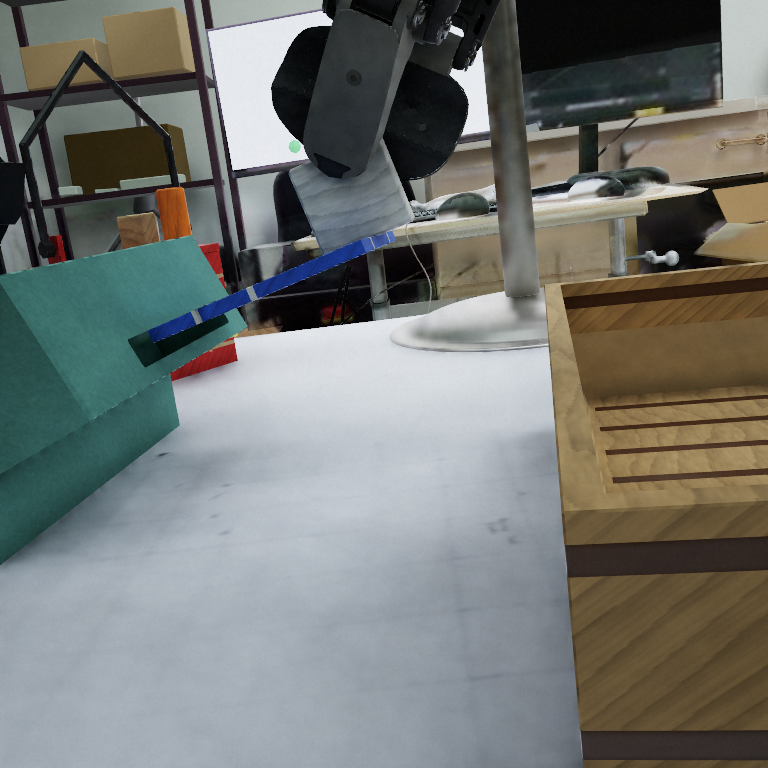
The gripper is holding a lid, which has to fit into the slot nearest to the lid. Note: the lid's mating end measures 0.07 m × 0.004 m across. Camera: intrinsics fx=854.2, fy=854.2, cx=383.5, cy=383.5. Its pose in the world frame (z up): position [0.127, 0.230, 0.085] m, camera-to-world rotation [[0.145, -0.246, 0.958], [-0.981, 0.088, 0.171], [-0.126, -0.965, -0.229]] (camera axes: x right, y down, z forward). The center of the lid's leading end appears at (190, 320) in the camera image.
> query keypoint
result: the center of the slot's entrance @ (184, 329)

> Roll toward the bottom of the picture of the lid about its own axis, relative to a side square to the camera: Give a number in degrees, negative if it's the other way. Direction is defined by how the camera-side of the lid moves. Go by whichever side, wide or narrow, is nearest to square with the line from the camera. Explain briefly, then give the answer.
Across its leading end, its midline runs from (187, 315) to (192, 326)
Square to the camera, that would run from (187, 315) to (192, 326)
So it's rolled about 0°
So: 0

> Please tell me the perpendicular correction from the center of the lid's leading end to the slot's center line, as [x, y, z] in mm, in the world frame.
[0.6, -0.6, -1.5]

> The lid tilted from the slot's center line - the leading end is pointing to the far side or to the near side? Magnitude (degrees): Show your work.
Leading end at (190, 320)
50 mm back along its center line: (328, 261)
If it were straight, that would be at (318, 243)
The difference has a component of 0.9 px to the far side
At about 0.75 px/mm, that's 0.9 / 0.75 = 1.2 mm
Its rear end leans asin(1.2 / 50) = 1° that way, so its leading end points to the near side
So: 1 deg to the near side

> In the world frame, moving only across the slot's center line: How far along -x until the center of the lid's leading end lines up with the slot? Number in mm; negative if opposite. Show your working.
Move toward the bottom of the picture ≈ 1.6 mm, along [0.03, -0.39, -0.92]
Move to the far side ≈ 0.6 mm, along [1.00, 0.01, 0.03]
x: 1.6 × 0.03 + 0.6 × 1.0 = 0.6 mm
So: -0.6

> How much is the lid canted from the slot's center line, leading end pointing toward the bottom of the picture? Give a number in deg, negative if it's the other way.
-7

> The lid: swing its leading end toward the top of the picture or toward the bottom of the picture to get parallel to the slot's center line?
down

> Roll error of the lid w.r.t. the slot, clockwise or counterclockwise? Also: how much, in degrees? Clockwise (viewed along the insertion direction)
1 deg clockwise

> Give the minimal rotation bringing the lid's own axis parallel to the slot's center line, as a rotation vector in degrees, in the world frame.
[-7, -1, -1]
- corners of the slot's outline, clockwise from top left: (126, 339), (216, 300), (229, 322), (144, 368)
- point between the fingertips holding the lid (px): (328, 185)
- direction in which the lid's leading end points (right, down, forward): [-0.91, 0.35, 0.20]
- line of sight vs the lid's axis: 68 deg
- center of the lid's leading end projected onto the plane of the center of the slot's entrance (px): (181, 326)
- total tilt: 8 deg
